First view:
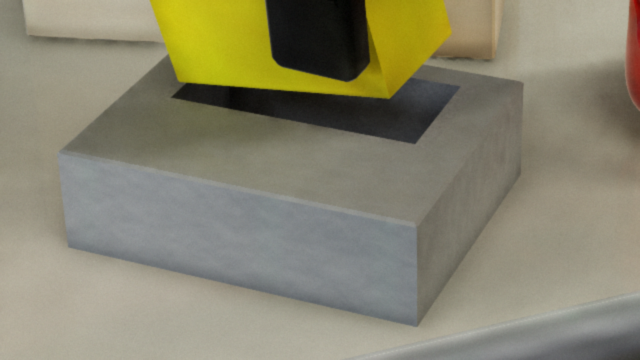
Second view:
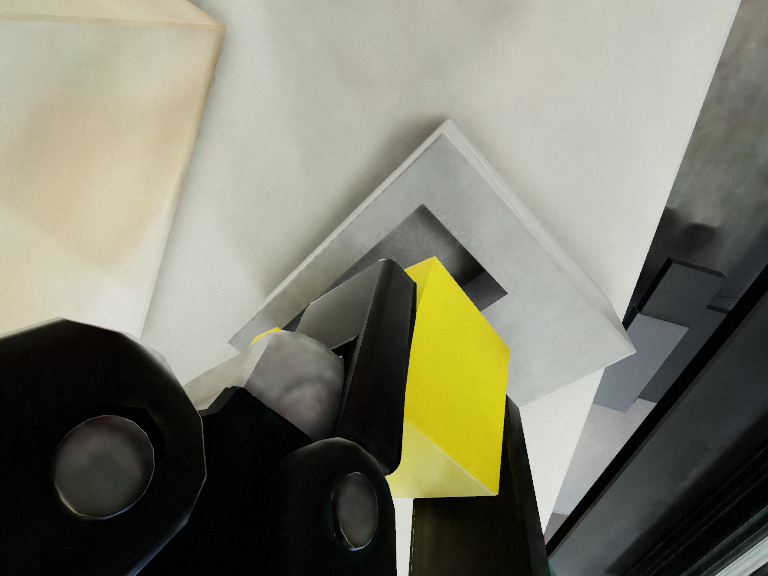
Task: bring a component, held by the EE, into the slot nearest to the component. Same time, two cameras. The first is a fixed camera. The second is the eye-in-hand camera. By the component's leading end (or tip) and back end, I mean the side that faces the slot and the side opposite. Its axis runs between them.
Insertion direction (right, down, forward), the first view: [0.03, 0.86, 0.51]
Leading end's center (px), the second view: (367, 340)
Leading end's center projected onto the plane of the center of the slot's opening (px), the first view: (314, 92)

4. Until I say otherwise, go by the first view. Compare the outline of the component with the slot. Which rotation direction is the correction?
Counterclockwise

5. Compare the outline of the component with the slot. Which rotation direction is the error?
Clockwise
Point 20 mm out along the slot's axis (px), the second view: (355, 369)
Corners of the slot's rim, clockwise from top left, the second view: (268, 340), (422, 202), (508, 293), (341, 403)
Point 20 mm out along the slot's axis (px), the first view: (313, 15)
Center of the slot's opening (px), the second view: (375, 319)

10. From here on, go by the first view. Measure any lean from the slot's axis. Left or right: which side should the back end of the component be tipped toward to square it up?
Right

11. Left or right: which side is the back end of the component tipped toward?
Left
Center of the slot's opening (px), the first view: (315, 92)
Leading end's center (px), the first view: (313, 59)
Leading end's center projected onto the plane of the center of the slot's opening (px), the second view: (375, 321)

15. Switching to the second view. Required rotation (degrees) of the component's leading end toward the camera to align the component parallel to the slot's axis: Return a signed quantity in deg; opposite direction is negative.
-13.6

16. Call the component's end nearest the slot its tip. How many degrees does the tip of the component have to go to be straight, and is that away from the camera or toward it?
13.6°, away from the camera
